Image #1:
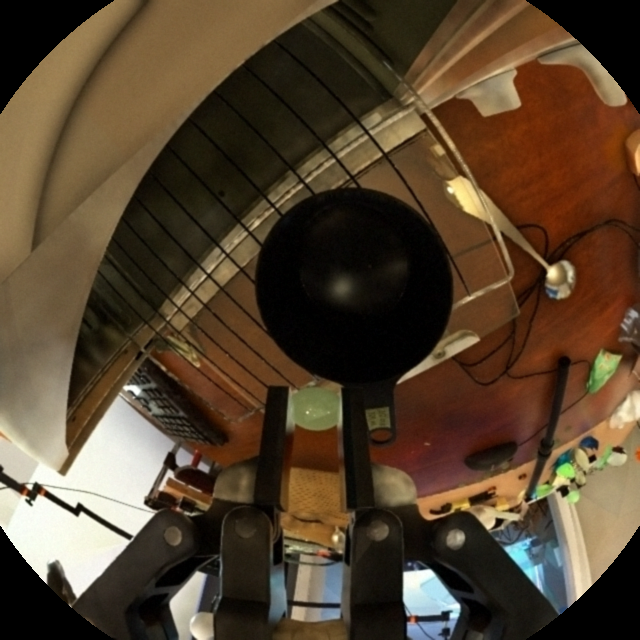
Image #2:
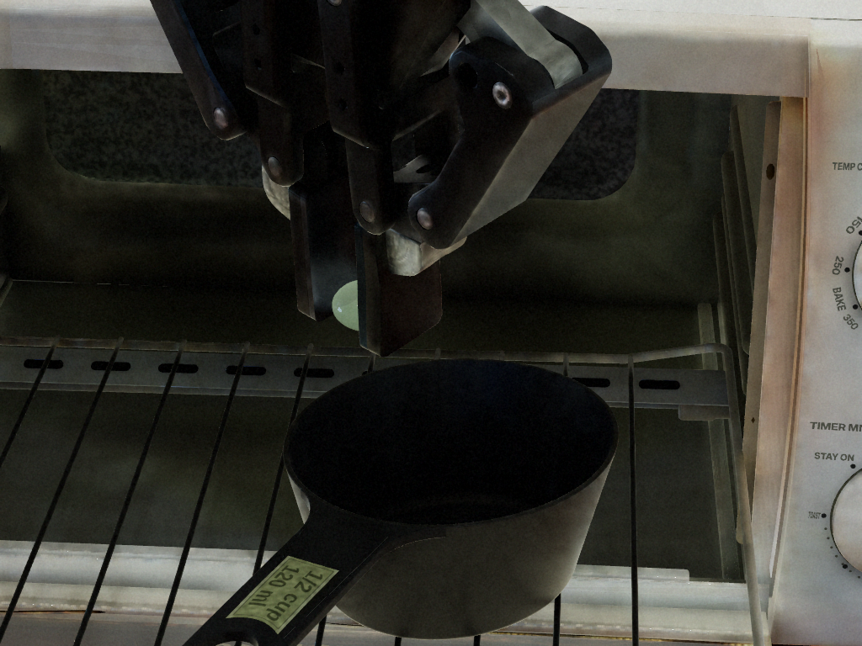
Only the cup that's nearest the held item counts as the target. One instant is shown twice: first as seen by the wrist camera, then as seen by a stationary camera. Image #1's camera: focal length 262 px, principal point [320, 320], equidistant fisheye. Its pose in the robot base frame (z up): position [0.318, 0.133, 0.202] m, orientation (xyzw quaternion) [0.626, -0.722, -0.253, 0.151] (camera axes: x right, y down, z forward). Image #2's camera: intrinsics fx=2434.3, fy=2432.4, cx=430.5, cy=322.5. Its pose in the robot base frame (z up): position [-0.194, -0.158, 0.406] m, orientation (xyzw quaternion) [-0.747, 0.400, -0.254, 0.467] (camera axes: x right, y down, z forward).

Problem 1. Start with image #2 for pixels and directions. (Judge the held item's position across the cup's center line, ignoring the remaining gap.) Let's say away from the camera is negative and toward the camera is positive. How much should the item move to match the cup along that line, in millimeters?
-4.0 mm
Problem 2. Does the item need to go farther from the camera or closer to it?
Farther from the camera, by 4.0 mm.
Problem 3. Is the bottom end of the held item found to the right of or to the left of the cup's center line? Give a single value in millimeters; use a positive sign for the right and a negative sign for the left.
-20.9
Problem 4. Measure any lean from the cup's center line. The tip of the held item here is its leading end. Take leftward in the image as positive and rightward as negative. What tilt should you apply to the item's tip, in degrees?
-4.4°
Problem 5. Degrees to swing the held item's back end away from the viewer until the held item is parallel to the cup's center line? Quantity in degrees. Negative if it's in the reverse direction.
2.7
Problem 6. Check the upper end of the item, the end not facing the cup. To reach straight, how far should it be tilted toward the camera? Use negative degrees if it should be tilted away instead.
-2.7°
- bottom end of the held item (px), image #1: [316, 401]
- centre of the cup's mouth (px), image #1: [355, 306]
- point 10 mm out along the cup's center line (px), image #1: [356, 320]
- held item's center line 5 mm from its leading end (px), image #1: [316, 412]
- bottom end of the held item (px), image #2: [369, 319]
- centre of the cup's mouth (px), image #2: [452, 437]
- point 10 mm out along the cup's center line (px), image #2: [452, 402]
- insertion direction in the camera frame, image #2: [-0.01, 0.90, 0.43]
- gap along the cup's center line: 35.2 mm
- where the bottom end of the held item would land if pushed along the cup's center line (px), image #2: [369, 445]
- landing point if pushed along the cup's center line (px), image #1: [324, 338]
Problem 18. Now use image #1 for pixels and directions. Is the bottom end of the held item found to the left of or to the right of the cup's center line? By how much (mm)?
left, 12.2 mm
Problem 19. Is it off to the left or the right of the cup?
left
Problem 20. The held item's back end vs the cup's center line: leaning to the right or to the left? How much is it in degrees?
right, 5.0°
